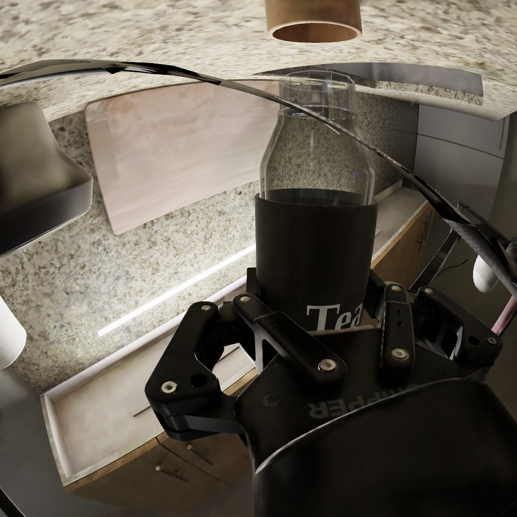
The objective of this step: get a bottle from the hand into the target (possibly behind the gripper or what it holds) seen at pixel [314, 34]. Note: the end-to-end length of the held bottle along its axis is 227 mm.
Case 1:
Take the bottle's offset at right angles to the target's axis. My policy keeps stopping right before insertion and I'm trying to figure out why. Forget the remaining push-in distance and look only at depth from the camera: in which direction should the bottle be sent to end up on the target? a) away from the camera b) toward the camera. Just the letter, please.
b

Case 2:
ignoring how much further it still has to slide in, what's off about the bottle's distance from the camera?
it's too far

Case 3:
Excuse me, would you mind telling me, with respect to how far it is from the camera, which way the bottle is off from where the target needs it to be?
Too far from the camera

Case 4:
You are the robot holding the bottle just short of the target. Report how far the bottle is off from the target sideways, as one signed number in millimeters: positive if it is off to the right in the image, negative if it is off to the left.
-0.8 mm

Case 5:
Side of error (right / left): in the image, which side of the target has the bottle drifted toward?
Left

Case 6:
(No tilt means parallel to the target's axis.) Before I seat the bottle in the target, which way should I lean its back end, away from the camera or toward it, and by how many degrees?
Away from the camera, by 13 degrees.

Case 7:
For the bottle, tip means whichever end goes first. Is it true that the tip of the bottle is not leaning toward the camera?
Yes
